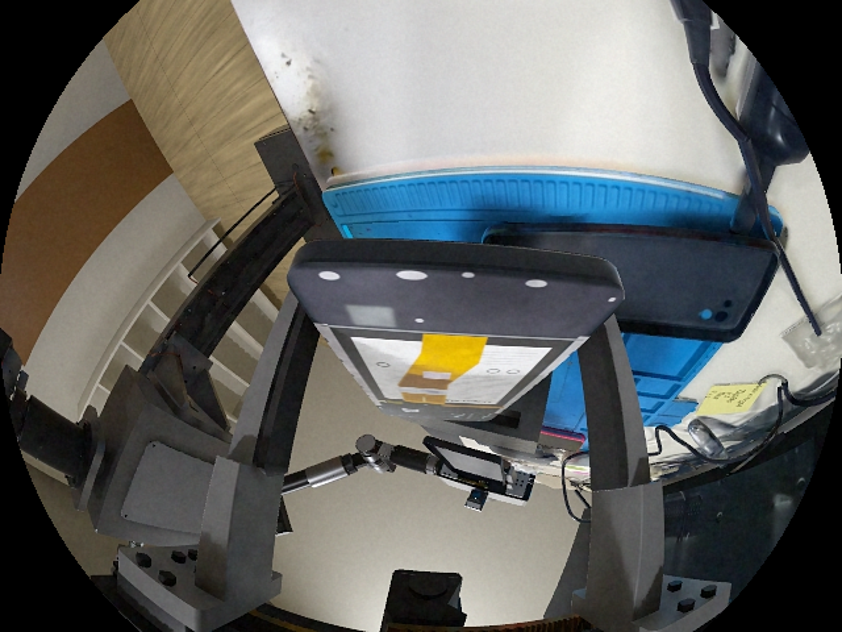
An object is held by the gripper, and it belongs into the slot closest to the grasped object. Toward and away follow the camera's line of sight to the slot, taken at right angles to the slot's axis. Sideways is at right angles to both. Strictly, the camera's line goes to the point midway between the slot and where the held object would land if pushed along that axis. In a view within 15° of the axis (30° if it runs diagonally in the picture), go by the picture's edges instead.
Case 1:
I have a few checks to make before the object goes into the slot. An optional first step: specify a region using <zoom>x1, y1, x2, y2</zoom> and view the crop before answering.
<zoom>220, 160, 590, 530</zoom>
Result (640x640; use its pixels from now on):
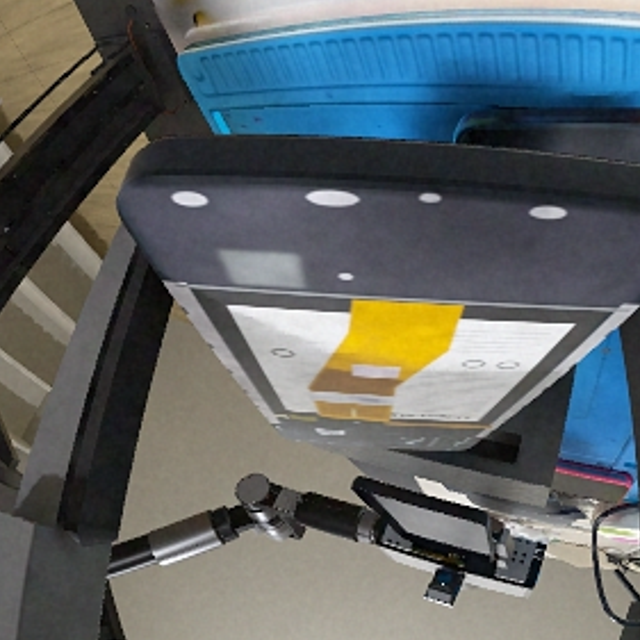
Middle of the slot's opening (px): [430, 430]
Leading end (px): [375, 438]
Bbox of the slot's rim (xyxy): [343, 397, 522, 464]
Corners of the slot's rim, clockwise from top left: [354, 397], [522, 435], [515, 464], [343, 422]
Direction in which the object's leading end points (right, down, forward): [0.02, 0.49, 0.87]
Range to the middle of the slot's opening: 22.4 cm
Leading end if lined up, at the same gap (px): [422, 412]
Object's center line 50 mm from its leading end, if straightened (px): [337, 385]
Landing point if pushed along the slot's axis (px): [387, 454]
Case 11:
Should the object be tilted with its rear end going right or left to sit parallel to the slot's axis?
Left
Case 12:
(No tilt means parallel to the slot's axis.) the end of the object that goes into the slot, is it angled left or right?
left
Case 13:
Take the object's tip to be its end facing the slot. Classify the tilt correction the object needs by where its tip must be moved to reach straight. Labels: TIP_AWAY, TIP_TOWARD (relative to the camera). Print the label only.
TIP_TOWARD
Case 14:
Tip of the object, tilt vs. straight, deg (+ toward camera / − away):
-17°
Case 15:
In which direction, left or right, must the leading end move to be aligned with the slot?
Right
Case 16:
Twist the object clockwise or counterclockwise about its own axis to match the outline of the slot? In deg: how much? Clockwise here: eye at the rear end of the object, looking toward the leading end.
Clockwise, 17 degrees
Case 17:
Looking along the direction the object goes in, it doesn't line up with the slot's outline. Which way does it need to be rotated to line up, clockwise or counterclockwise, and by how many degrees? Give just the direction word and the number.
clockwise 17
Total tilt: 19 degrees
